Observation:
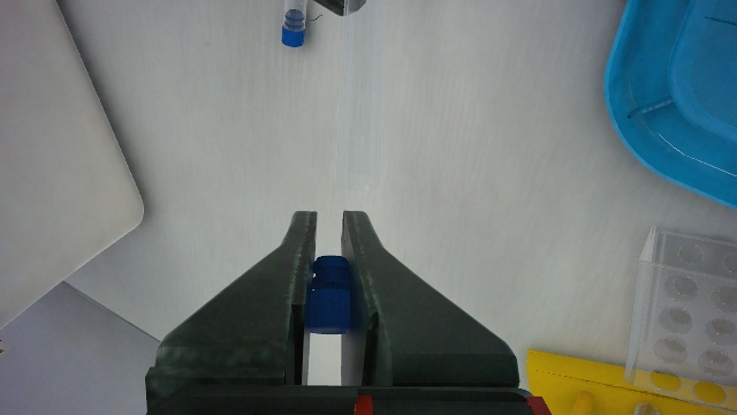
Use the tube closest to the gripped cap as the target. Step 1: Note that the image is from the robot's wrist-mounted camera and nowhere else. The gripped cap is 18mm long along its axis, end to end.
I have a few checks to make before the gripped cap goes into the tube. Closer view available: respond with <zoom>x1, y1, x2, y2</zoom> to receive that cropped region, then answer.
<zoom>230, 100, 510, 380</zoom>
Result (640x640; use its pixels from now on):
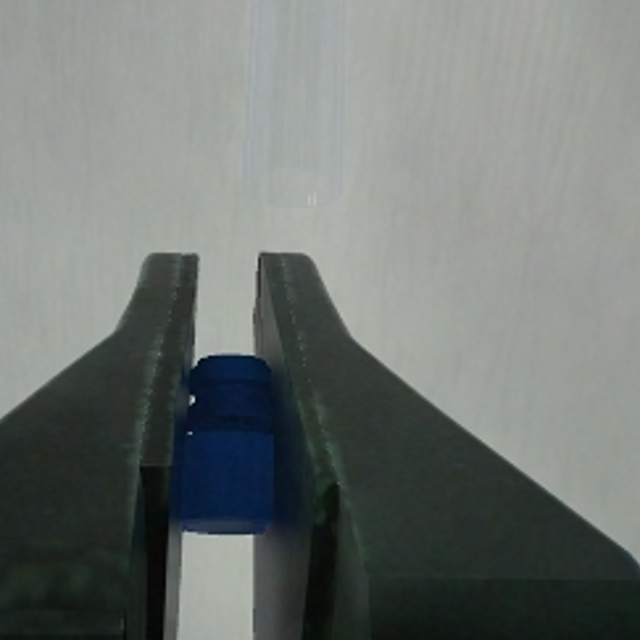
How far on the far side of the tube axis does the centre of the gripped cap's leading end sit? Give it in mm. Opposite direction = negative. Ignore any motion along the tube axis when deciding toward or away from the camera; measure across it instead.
2.9
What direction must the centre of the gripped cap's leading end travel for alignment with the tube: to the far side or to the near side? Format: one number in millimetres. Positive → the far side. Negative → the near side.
-2.9
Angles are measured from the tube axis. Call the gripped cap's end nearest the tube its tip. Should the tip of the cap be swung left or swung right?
It should be swung right.
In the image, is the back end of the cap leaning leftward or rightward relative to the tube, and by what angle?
Rightward, 2°
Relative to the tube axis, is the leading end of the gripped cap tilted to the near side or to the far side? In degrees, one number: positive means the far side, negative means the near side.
-2
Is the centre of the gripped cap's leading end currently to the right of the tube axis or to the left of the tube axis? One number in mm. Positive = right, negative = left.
-5.8
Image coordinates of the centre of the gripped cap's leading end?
[232, 363]
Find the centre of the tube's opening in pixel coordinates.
[292, 187]
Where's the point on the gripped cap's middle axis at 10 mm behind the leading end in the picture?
[230, 453]
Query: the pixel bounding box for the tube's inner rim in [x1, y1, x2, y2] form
[246, 168, 337, 205]
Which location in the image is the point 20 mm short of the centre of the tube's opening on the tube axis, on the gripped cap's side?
[285, 357]
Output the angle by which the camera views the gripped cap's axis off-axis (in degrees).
75
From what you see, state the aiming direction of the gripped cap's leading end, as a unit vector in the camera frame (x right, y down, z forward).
[0.00, -0.94, 0.34]
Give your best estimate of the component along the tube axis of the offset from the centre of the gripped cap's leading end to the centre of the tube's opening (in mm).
20.0
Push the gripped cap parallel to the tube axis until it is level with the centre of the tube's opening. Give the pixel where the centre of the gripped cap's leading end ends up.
[240, 196]
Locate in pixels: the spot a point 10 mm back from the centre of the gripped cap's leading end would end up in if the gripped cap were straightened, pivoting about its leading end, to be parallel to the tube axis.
[227, 452]
